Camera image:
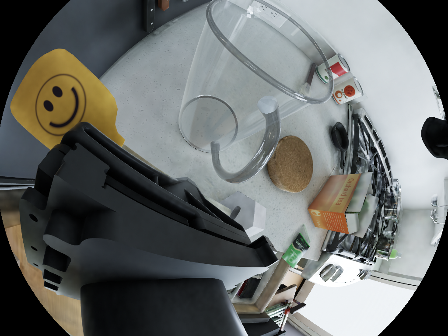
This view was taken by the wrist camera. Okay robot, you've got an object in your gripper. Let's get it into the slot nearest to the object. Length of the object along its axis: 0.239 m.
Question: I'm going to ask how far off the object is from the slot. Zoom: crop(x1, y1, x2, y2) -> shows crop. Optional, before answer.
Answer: crop(160, 160, 260, 260)
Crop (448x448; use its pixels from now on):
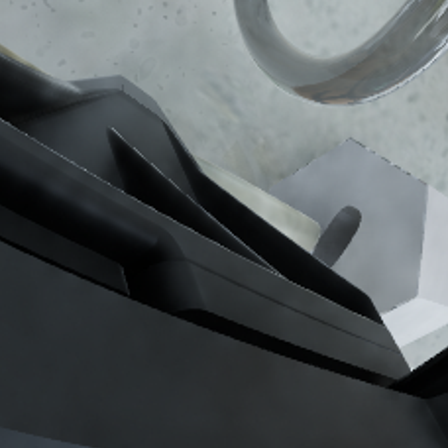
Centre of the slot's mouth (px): [336, 238]
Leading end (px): [303, 250]
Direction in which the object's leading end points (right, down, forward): [0.50, 0.49, 0.71]
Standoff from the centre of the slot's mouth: 9.7 mm
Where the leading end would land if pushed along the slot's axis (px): [321, 256]
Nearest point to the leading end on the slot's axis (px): [319, 231]

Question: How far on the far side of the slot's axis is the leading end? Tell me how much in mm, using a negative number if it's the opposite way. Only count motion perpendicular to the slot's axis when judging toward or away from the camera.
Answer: 2.4

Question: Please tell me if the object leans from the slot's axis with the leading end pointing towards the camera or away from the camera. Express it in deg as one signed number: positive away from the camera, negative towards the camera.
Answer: 1.4
